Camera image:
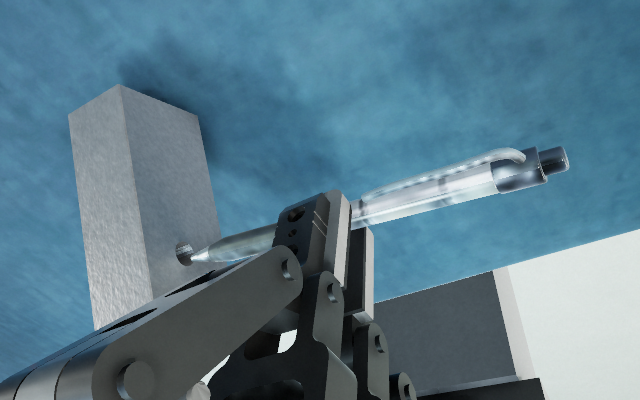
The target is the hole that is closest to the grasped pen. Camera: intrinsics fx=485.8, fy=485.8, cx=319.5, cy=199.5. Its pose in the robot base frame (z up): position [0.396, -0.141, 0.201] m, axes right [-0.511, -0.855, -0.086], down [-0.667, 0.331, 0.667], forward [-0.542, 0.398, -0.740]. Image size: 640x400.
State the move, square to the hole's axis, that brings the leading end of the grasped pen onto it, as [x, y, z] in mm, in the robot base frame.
[3.7, 0.0, -0.1]

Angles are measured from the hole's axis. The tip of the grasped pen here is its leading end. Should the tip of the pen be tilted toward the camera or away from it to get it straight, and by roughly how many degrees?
Toward the camera, 8°

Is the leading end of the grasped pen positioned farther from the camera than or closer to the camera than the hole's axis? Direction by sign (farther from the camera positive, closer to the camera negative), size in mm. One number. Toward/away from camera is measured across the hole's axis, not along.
2.1

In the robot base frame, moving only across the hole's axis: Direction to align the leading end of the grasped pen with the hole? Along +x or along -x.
+x

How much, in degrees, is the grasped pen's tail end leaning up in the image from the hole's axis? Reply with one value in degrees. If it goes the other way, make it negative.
-4

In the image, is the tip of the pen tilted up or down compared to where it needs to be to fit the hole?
up

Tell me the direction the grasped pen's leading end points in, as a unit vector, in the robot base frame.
[-0.03, 0.99, -0.15]

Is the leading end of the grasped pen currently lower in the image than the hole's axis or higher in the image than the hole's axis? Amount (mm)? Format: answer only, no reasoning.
lower, 3.0 mm

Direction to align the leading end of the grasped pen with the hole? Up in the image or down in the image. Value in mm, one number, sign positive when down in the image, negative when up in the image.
-3.0
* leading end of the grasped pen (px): (193, 258)
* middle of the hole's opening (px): (185, 253)
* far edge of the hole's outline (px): (193, 250)
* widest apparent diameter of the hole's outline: 26 px
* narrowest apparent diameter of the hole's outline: 17 px
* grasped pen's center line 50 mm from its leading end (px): (288, 232)
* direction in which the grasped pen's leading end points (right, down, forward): [-0.82, 0.25, 0.52]
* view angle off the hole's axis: 50°
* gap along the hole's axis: 1.3 mm
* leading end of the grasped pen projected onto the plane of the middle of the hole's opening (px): (190, 259)
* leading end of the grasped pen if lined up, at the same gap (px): (187, 252)
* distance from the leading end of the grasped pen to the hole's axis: 3.7 mm
